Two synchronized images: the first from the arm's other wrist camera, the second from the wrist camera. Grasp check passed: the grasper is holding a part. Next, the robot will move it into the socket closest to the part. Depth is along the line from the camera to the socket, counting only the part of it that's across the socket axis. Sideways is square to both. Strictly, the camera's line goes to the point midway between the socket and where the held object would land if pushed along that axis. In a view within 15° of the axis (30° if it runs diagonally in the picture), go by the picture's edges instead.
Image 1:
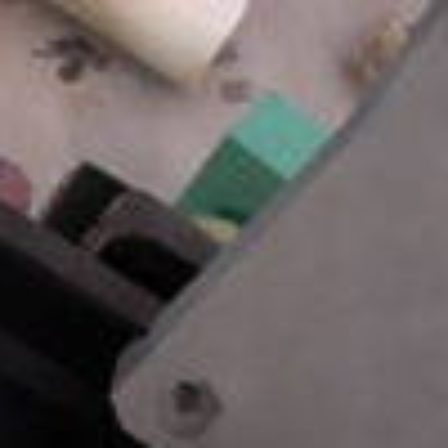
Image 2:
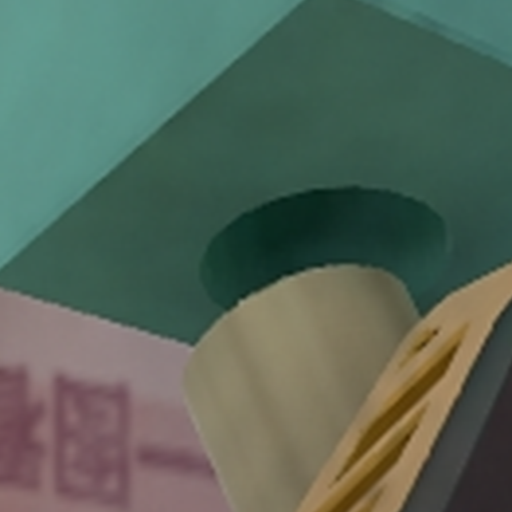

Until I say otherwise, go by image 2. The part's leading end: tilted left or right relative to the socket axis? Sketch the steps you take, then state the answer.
Leading end at (295,341)
10 mm back along its center line: (345,448)
If it were straight, that would be at (309,459)
The difference has a component of 37.1 px right
At about 13.54 px/mm, that's 37.1 / 13.54 = 2.7 mm
Its rear end leans asin(2.7 / 10) = 16° that way, so its leading end points left
=> Left

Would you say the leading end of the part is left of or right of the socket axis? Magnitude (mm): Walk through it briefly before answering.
Leading end at (295,341), socket at (327,260)
Gap along the axis ≈ 6.4 mm
Pushed straight in, it lands at (286,270)
Its miss has a component of 41.5 px left
Scale that way ≈ 12.77 px/mm
Offset = 41.5 / 12.77 = 3.2 mm
=> 3.2 mm left
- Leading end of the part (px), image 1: (215,249)
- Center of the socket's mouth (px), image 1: (230,249)
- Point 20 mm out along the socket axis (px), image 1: (197,296)
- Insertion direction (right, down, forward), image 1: [0.40, -0.39, 0.83]
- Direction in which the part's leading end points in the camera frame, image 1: [0.32, -0.63, 0.71]
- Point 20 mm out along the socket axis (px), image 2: (358,493)
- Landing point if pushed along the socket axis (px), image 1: (224,236)

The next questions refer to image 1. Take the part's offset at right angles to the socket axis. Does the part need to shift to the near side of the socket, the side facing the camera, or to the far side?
far

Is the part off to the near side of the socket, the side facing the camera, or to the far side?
near
